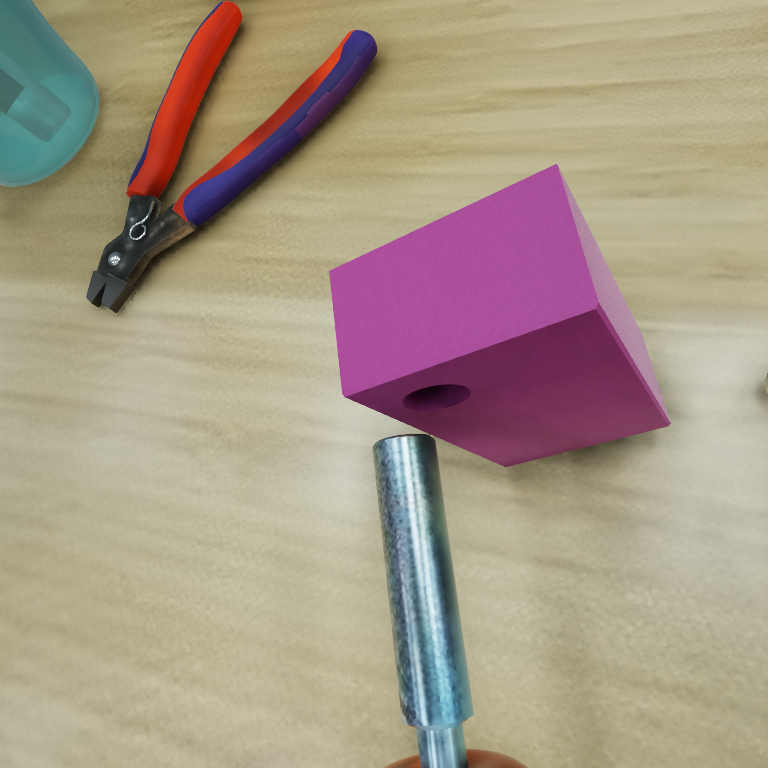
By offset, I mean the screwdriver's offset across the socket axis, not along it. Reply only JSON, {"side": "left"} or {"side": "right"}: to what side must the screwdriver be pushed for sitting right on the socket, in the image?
{"side": "right"}
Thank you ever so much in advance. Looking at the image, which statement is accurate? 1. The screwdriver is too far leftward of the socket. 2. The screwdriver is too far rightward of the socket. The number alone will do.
1
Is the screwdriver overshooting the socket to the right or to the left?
left
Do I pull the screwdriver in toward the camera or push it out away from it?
Pull it in toward the camera, 3.3 mm.
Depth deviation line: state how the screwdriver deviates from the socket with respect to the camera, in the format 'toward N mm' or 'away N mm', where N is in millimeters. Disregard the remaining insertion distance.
away 3.3 mm
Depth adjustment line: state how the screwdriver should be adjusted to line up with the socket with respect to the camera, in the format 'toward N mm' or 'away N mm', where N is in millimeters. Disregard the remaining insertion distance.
toward 3.3 mm
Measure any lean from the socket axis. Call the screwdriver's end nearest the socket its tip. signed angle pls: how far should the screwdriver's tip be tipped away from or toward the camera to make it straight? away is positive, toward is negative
+4°
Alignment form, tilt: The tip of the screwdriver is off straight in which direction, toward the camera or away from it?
The tip is off straight by 4° toward the camera.
